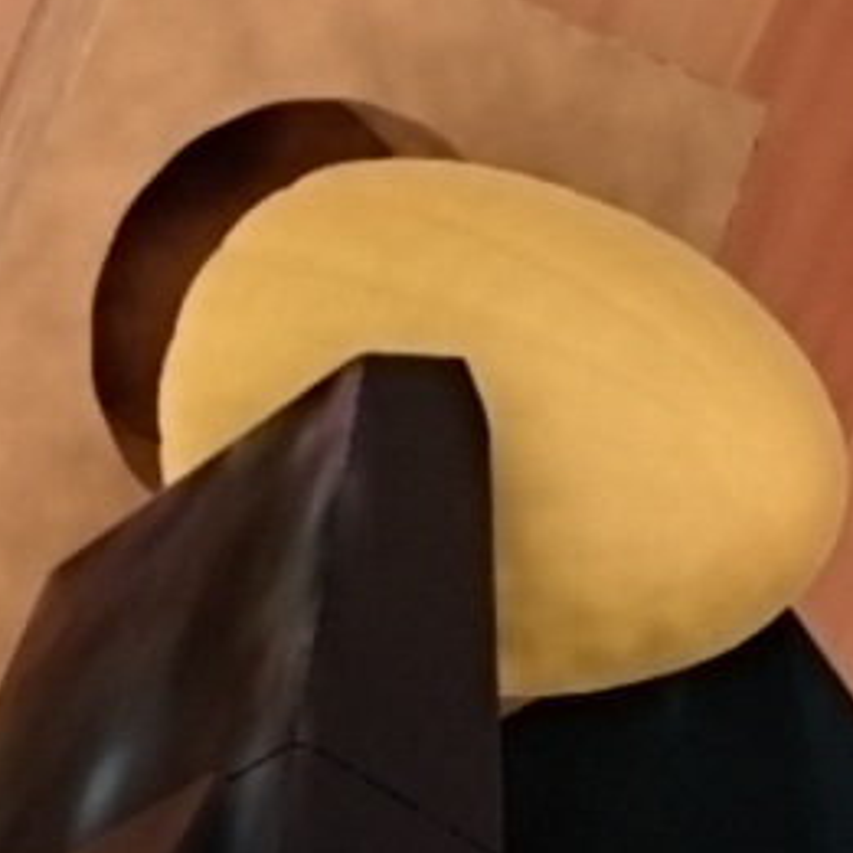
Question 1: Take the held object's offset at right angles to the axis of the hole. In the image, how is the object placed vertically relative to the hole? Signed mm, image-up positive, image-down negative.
-3.2 mm

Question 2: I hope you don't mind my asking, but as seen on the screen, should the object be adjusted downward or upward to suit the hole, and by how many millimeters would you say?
Upward, 3.2 mm

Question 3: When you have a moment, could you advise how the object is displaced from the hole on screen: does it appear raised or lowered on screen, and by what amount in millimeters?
Lowered, 3.2 mm

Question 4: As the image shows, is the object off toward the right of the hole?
Yes

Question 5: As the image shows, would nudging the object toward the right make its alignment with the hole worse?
Yes

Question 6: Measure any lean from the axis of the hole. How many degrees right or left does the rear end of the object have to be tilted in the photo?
11.5° left.

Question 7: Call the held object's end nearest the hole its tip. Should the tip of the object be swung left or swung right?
It should be swung right.

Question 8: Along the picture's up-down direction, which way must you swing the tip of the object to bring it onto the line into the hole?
Upward

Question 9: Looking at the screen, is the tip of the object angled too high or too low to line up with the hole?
Too low
